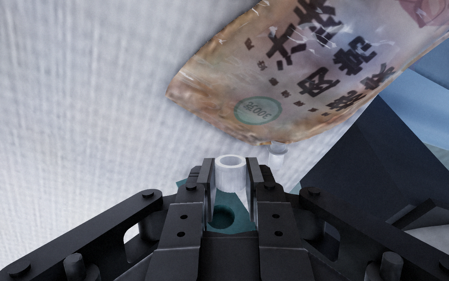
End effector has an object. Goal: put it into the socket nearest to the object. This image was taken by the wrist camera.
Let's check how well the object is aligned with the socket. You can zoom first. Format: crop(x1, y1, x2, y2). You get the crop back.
crop(170, 140, 270, 240)
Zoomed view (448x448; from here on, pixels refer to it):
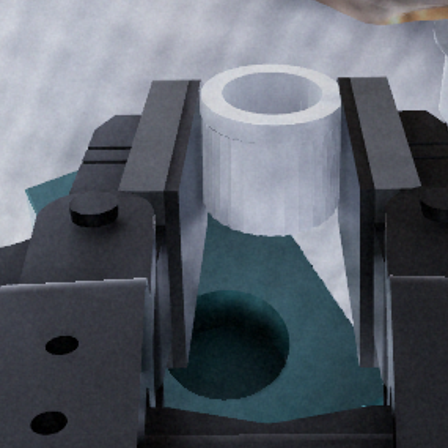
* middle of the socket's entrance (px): (226, 342)
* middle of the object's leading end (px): (270, 201)
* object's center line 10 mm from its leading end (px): (271, 136)
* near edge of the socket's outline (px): (226, 400)
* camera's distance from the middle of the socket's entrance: 18.6 cm
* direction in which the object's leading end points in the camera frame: [0.00, 0.94, 0.35]
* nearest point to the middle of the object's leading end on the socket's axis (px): (220, 200)
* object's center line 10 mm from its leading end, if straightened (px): (271, 151)
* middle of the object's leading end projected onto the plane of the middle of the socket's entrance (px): (270, 344)

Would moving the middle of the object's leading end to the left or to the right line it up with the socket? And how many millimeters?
left, 7.0 mm

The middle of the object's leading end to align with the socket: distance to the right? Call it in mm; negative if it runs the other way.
-7.0

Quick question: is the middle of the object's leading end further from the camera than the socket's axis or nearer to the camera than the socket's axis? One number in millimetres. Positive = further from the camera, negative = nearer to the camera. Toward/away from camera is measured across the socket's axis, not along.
-0.5

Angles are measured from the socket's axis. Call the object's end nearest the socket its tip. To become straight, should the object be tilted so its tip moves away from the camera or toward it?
It should be tilted so its tip moves away from the camera.

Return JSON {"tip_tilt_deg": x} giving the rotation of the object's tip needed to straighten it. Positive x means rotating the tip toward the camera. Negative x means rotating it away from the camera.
{"tip_tilt_deg": -18.5}
